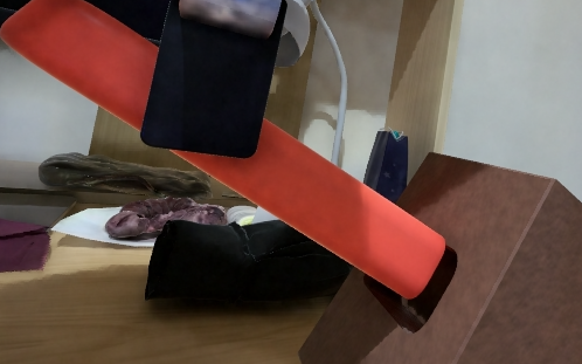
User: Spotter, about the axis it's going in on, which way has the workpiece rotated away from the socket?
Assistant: Counterclockwise
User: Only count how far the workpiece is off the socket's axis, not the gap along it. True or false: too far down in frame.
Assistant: False
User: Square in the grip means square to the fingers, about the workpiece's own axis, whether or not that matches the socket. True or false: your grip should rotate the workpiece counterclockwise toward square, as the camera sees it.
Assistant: False
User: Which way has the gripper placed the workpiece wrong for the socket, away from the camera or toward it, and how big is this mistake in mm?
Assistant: Away from the camera, 2.6 mm.
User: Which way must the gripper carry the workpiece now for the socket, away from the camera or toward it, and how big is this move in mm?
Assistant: Toward the camera, 2.6 mm.
